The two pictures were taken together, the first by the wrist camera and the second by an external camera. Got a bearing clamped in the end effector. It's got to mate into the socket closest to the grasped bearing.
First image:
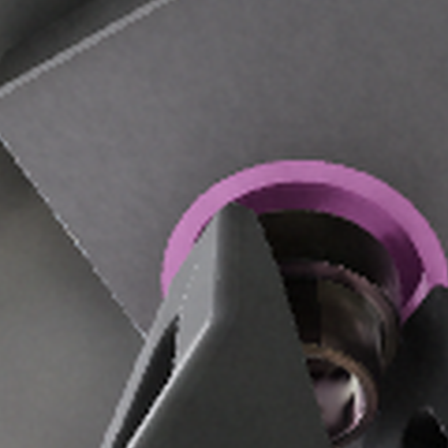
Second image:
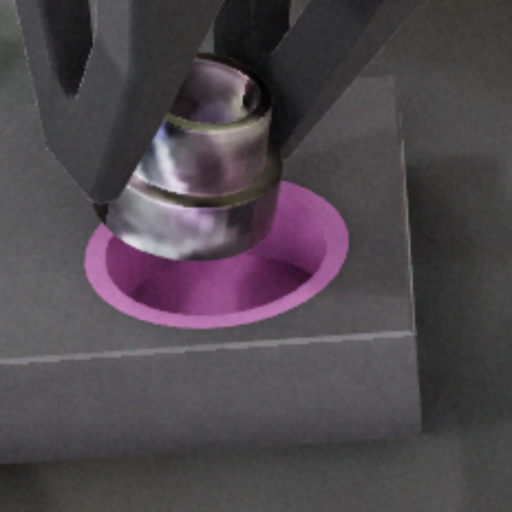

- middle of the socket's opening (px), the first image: (304, 290)
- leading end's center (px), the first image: (294, 287)
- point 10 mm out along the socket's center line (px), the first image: (298, 333)
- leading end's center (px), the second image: (182, 207)
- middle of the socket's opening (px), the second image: (216, 249)
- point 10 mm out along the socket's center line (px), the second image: (208, 187)
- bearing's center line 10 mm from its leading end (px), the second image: (192, 146)
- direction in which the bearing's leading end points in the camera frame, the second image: [-0.09, 0.81, 0.58]
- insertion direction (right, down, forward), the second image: [0.14, 0.82, 0.55]
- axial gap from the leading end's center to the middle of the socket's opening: 6.2 mm
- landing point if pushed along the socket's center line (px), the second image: (187, 245)
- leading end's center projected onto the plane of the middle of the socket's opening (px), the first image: (298, 261)
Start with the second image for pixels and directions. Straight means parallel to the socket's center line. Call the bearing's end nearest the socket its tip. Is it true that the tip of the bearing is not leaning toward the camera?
Yes
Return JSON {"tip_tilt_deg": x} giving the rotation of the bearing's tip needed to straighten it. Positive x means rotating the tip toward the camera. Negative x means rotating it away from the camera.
{"tip_tilt_deg": 2}
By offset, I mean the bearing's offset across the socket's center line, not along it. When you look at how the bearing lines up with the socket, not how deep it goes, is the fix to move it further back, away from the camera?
No
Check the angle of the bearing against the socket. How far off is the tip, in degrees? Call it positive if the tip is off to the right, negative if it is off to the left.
-13°
